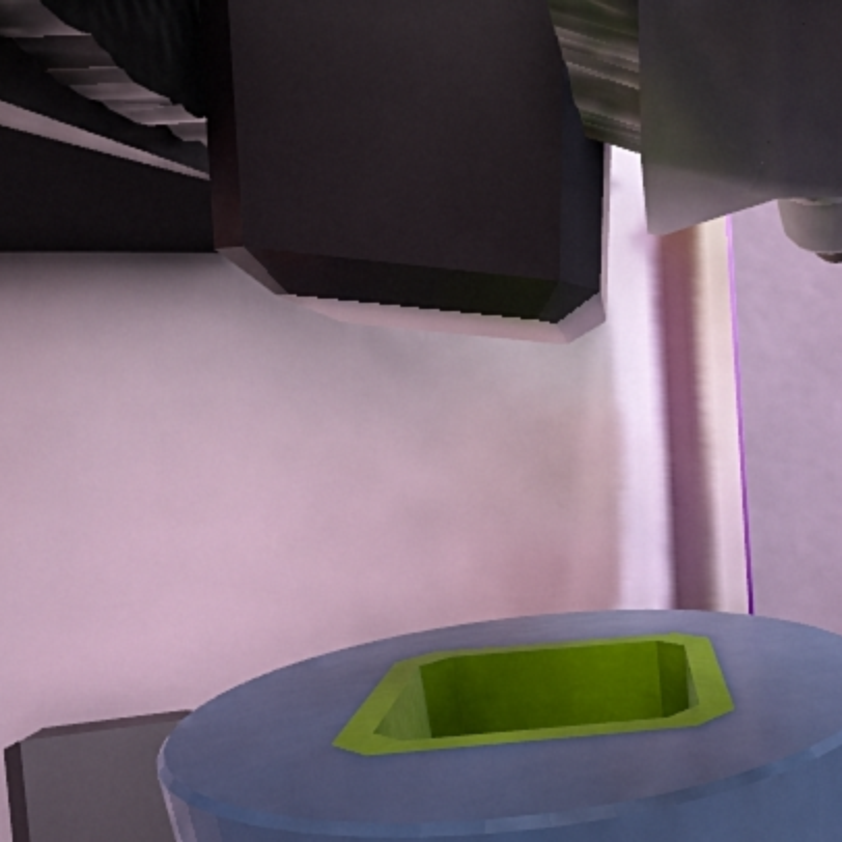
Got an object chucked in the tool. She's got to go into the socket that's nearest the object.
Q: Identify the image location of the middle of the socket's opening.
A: [547, 683]
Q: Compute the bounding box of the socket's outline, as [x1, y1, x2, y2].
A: [365, 638, 702, 744]
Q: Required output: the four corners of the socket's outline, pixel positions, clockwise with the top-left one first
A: [424, 658], [682, 638], [702, 714], [365, 744]
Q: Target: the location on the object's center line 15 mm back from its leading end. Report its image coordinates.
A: [435, 56]
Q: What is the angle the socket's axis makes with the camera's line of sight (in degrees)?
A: 74 deg
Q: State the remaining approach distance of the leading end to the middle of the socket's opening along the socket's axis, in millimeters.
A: 25.8 mm
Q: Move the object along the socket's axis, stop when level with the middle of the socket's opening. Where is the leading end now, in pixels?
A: [495, 703]
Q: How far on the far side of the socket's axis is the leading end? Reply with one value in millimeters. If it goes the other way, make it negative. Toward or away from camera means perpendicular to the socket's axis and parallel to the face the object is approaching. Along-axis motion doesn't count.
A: -3.7
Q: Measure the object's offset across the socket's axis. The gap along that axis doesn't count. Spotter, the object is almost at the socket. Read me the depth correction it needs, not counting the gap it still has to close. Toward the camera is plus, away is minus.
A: -3.7 mm
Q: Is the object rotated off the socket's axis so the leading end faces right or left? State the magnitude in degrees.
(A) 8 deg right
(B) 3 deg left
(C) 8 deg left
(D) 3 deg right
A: C
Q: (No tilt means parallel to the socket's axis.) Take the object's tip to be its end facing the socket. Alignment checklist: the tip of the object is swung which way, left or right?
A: left
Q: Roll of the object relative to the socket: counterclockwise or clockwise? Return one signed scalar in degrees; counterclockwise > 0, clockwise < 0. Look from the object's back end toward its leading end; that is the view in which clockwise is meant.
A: -1
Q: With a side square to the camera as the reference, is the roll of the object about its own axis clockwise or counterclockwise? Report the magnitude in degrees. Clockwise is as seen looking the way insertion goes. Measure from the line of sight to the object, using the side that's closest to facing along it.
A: clockwise, 9 deg
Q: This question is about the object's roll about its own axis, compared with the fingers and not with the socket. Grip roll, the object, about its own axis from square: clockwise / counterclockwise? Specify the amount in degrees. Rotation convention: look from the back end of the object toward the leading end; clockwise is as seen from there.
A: counterclockwise, 1 deg
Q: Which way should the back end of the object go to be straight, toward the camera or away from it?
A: Toward the camera, by 2°.
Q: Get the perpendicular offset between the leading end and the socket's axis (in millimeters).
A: 5.4 mm
